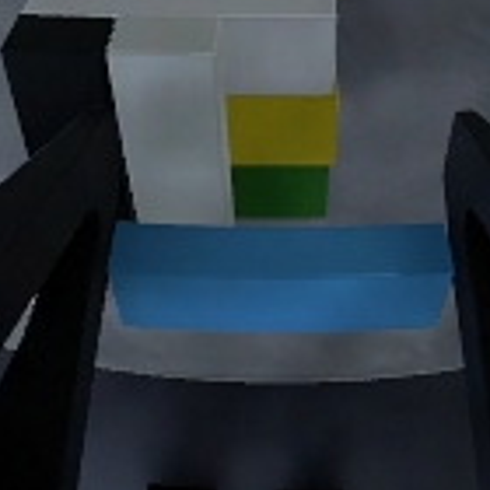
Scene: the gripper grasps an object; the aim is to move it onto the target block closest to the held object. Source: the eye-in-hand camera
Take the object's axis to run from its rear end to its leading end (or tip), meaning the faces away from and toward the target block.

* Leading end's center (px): [280, 256]
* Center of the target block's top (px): [282, 134]
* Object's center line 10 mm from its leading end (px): [280, 306]

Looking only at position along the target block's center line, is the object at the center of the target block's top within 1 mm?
No
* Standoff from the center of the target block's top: 20.5 mm
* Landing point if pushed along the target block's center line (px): [281, 166]

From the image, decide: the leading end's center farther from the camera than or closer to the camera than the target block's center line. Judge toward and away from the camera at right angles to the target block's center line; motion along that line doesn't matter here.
Farther

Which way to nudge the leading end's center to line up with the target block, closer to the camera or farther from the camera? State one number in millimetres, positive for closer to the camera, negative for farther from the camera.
8.1

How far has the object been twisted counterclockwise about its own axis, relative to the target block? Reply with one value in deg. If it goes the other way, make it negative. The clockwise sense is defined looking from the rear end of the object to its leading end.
-1.7

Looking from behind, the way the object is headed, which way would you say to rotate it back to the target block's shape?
Counterclockwise.
